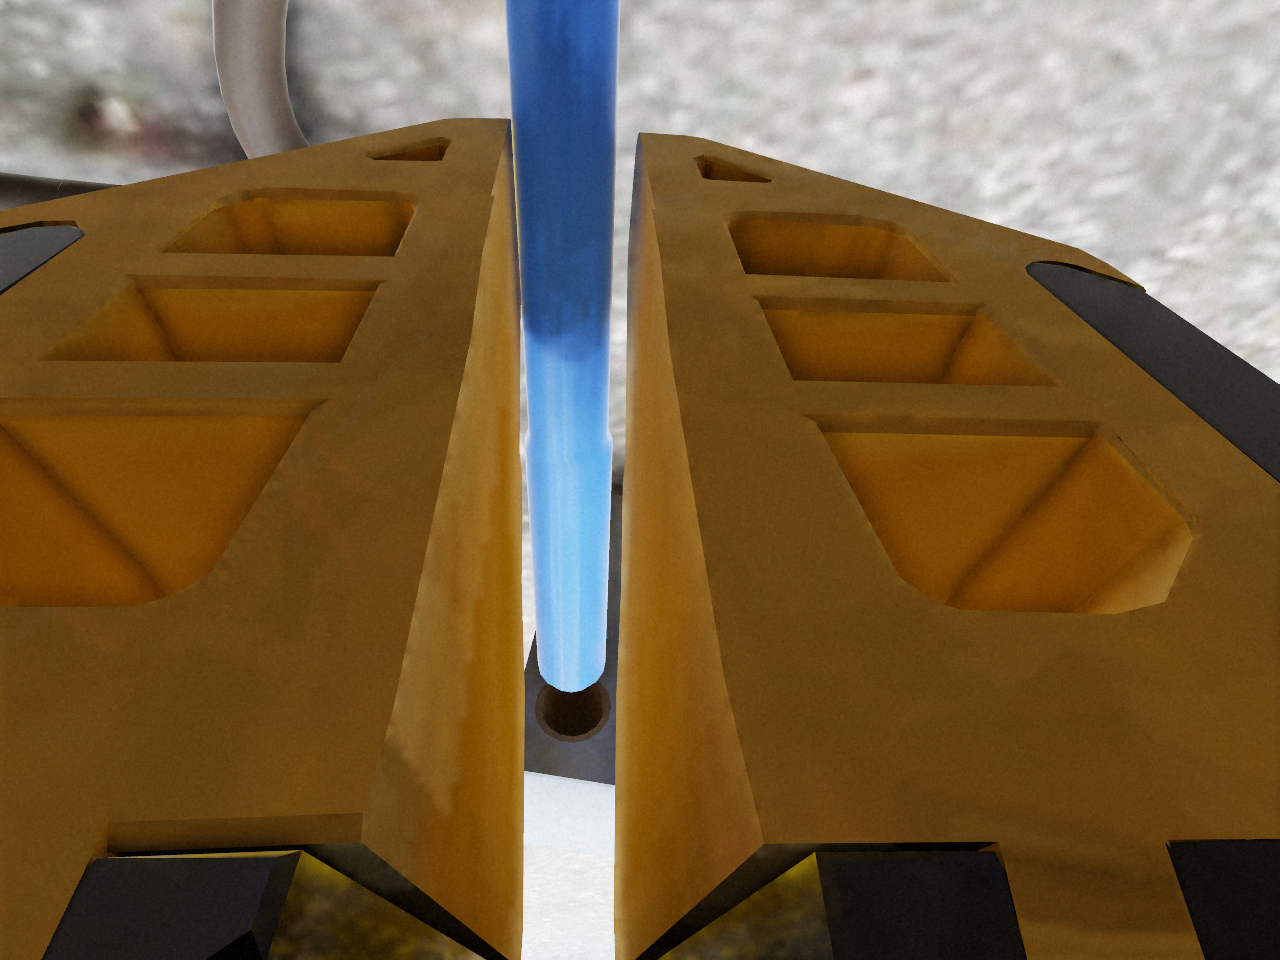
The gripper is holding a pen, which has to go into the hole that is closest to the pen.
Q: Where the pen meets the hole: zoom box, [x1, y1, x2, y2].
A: [400, 460, 780, 840]
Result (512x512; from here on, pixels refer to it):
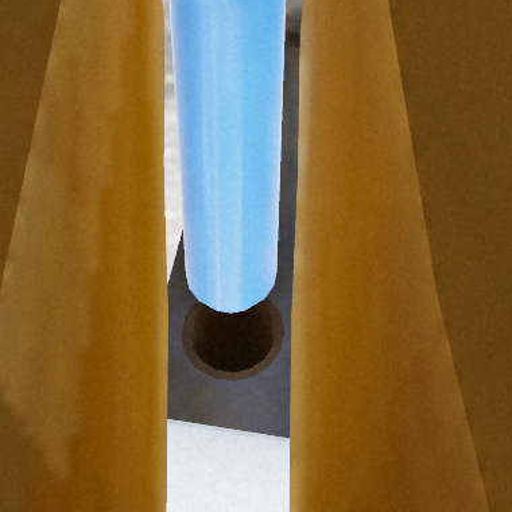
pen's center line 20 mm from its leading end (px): (229, 156)
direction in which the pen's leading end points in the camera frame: [-0.05, 0.73, 0.68]
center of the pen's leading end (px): (231, 283)
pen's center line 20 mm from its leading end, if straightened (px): (227, 168)
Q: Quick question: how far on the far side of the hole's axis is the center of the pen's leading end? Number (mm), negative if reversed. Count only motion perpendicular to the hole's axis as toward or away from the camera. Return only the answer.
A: -4
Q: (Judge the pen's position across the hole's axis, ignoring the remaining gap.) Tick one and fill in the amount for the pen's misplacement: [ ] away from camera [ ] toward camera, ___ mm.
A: Toward camera, 4 mm
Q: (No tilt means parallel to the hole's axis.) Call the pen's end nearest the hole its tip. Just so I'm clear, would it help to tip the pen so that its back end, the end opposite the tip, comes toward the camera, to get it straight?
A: Yes
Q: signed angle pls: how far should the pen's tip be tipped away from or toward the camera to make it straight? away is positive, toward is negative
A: +4°
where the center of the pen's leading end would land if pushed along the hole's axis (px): (234, 364)
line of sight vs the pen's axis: 34°
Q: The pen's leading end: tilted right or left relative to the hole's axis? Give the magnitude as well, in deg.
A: 1° left
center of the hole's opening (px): (233, 332)
